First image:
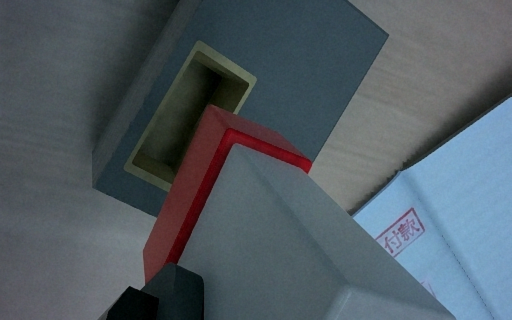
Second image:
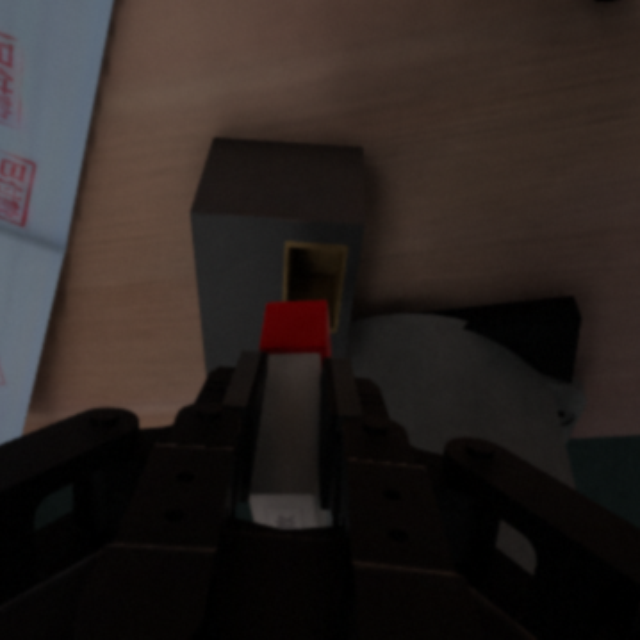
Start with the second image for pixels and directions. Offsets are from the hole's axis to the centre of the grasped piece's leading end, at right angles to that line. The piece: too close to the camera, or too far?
Too close

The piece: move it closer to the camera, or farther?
Farther

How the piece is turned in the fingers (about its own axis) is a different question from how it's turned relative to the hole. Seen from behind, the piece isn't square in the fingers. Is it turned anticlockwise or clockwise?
anticlockwise

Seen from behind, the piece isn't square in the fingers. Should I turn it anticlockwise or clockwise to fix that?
clockwise

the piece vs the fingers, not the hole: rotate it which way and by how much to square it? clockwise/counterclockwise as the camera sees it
clockwise, 9°

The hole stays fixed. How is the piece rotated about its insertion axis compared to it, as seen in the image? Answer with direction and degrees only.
counterclockwise 8 degrees

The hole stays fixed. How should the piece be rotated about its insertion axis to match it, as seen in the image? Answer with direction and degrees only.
clockwise 8 degrees

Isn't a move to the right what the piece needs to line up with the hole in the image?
Yes

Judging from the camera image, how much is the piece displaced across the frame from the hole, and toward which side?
2.2 mm toward the left

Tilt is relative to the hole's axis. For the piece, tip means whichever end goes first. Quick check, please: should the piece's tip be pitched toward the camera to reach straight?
Yes

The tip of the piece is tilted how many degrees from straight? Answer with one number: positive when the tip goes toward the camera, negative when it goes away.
-6°
